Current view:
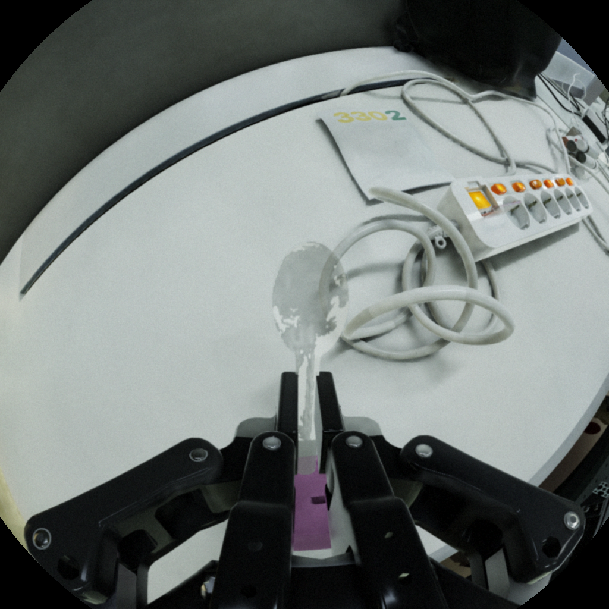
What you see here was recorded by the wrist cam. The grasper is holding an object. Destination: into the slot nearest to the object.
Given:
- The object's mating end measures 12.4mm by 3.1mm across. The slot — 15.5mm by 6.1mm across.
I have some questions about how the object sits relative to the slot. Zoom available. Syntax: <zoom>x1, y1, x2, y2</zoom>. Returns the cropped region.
<zoom>250, 410, 380, 540</zoom>
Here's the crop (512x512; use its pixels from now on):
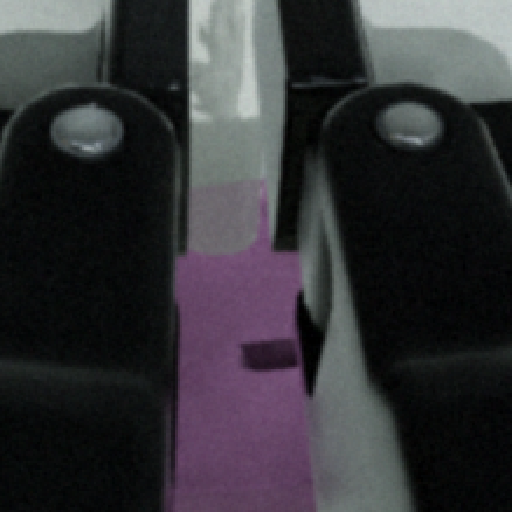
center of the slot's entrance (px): (286, 353)
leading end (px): (210, 249)
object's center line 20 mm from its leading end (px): (214, 164)
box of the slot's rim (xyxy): [239, 333, 334, 370]
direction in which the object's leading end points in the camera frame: [-0.03, 0.95, 0.30]
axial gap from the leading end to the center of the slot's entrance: 34.6 mm
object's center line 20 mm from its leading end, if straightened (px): (178, 166)
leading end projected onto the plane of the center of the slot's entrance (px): (254, 357)
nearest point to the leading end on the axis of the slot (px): (248, 244)
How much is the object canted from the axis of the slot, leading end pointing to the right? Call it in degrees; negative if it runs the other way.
-13
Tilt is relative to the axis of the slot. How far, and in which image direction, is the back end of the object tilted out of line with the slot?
13° to the right
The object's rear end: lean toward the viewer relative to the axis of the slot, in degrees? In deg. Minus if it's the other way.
4
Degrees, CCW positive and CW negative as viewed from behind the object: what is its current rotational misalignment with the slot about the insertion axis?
-7°
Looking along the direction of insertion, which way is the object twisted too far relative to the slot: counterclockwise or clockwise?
clockwise
